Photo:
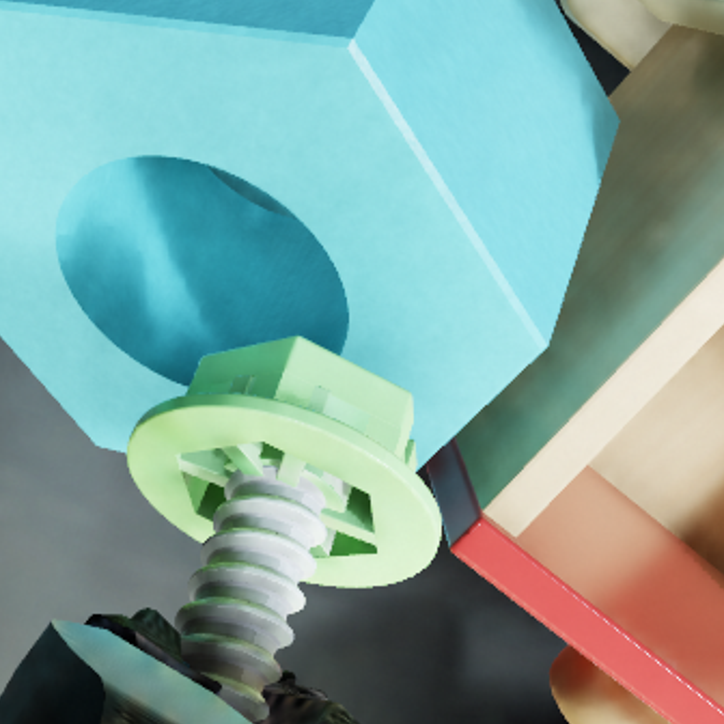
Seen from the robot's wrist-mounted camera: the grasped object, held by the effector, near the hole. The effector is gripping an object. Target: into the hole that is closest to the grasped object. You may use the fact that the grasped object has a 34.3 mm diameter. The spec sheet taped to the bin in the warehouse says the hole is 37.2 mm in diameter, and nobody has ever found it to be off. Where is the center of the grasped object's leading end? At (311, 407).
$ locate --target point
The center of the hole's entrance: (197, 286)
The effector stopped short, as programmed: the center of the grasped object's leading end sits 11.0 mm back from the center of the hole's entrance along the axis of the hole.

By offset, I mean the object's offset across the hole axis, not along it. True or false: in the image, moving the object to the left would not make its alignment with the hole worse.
True

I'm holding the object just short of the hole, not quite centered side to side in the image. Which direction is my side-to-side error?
Rightward.

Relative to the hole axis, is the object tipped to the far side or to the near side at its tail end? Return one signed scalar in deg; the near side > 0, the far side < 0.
-7

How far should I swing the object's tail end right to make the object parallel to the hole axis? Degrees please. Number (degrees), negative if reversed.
-5

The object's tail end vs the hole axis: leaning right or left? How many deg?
5° right
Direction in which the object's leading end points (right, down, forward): [0.33, -0.79, 0.53]
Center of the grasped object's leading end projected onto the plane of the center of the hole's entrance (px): (342, 341)
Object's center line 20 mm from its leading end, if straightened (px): (247, 546)
